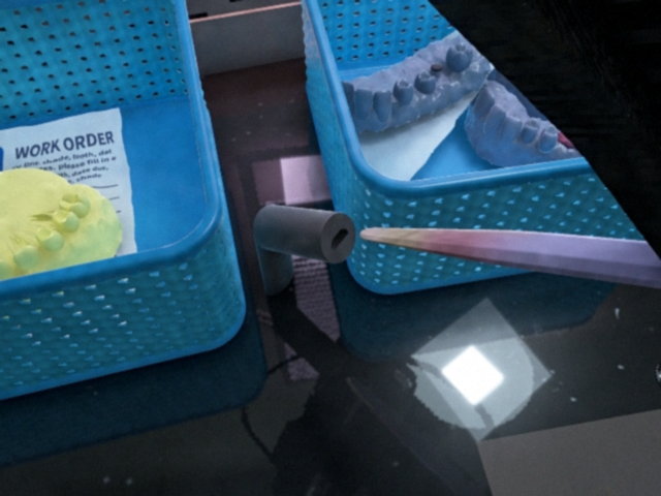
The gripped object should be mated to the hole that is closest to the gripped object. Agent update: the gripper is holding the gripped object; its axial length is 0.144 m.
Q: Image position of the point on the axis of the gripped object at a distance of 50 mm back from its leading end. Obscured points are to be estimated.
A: x=552, y=253
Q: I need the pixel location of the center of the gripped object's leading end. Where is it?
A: x=361, y=232
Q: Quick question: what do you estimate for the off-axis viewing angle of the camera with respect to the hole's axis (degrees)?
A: 47°
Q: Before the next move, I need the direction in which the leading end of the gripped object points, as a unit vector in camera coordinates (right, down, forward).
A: [-0.70, -0.10, 0.71]
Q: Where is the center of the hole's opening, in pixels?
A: x=338, y=238
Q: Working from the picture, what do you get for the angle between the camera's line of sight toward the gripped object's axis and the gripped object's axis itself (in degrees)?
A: 48°
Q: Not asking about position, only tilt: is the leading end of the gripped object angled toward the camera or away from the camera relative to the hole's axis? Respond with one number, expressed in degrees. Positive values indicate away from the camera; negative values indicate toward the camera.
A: +1
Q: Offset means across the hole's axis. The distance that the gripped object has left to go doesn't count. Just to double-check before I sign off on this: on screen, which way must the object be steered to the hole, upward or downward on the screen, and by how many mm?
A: Downward, 2 mm
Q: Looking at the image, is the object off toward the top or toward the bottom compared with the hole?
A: It's off toward the top of the image.
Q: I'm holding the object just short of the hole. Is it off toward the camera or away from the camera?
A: It's off toward the camera.
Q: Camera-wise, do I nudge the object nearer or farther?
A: farther
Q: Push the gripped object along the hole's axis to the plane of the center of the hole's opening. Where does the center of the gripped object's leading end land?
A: x=335, y=228
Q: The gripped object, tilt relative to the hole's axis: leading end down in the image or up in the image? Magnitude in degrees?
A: Down, 1°
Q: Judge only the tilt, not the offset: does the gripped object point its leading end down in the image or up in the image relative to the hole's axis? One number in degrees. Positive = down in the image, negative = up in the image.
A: +1
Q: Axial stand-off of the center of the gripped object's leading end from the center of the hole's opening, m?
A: 0.009 m
